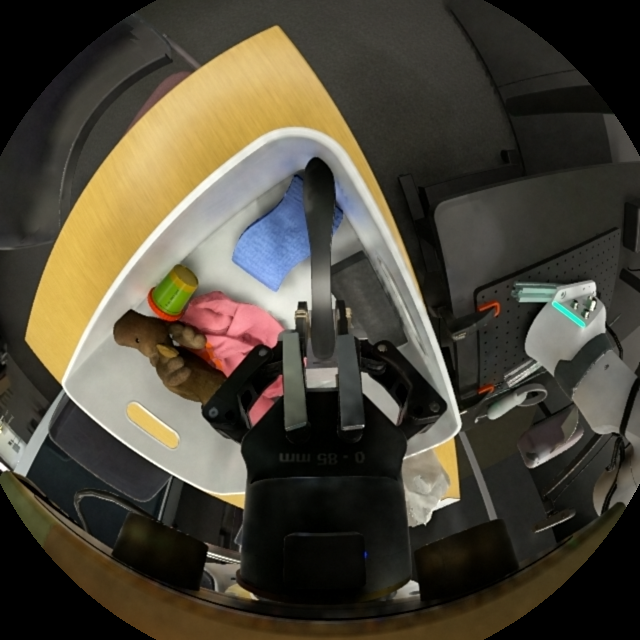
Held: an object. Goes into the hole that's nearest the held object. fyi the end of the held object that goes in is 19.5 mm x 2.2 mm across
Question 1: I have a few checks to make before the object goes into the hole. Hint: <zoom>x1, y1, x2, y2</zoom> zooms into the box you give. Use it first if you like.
<zoom>290, 280, 400, 390</zoom>
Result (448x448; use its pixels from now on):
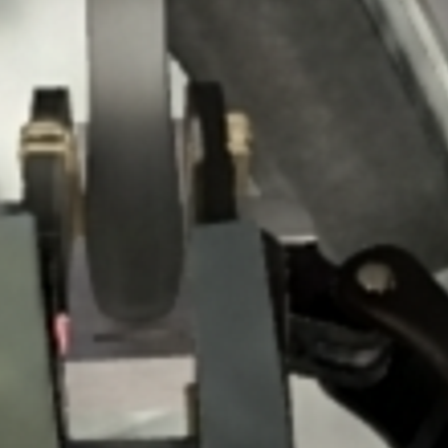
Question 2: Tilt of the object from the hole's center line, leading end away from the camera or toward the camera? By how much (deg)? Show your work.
If it were straight, the object would be seen about 48° from end-on
It's seen about 42° from end-on
Its back end leans 48 - 42 = 6° toward the camera, so its leading end points away from the camera
=> 6° away
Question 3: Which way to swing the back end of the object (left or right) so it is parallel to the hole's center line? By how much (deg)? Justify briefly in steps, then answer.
Leading end at x=136, y=319
50 mm back along its center line: x=132, y=143
If it were straight, that would be at x=126, y=127
The difference has a component of 5.1 px right
At about 5.15 px/mm, that's 5.1 / 5.15 = 1.0 mm
Its back end leans asin(1.0 / 50) = 1° that way, so its leading end points left
=> 1° left
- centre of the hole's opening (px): x=139, y=336
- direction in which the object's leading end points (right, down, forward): [0.03, 0.78, 0.63]
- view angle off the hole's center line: 48°
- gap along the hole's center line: 2.2 mm
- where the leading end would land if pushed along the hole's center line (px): x=136, y=326
